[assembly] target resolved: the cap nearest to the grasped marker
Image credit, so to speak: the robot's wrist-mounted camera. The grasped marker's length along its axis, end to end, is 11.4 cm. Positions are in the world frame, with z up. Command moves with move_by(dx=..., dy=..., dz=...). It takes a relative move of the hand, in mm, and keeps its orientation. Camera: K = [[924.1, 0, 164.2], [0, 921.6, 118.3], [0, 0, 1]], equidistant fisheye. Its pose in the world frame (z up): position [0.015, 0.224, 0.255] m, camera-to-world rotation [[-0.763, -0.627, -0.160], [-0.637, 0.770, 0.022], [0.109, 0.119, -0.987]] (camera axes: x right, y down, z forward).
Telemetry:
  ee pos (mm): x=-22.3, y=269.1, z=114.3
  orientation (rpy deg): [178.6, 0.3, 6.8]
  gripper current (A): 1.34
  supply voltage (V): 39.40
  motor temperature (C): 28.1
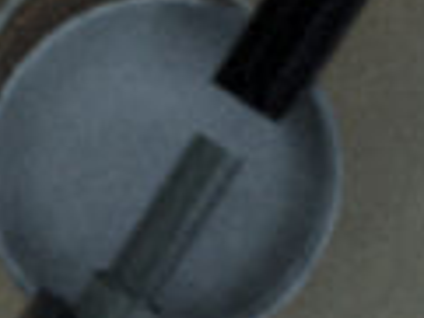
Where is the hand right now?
x=-22.3, y=269.1, z=114.3
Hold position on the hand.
move_by(dx=0.0, dy=0.0, dz=0.0)
